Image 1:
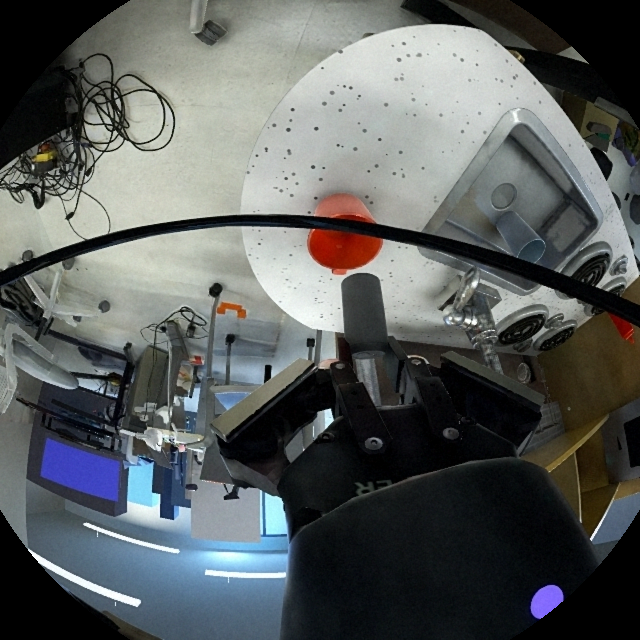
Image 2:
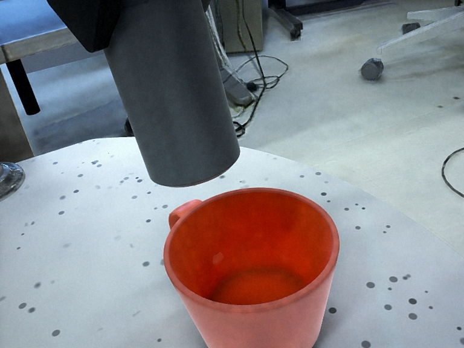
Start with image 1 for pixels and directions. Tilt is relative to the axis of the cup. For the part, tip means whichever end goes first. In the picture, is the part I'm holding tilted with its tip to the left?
No
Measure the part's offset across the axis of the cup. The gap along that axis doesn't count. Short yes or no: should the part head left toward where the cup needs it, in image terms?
Yes
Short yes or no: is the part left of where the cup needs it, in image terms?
No
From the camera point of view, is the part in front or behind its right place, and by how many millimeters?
Behind, 11.6 mm
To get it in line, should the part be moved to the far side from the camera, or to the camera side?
To the camera side, 11.6 mm.
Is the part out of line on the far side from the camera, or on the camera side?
On the far side from the camera, 11.6 mm.
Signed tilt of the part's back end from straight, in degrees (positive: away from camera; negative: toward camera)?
+10.4°
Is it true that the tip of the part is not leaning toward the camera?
No
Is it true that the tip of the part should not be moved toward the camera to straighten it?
Yes
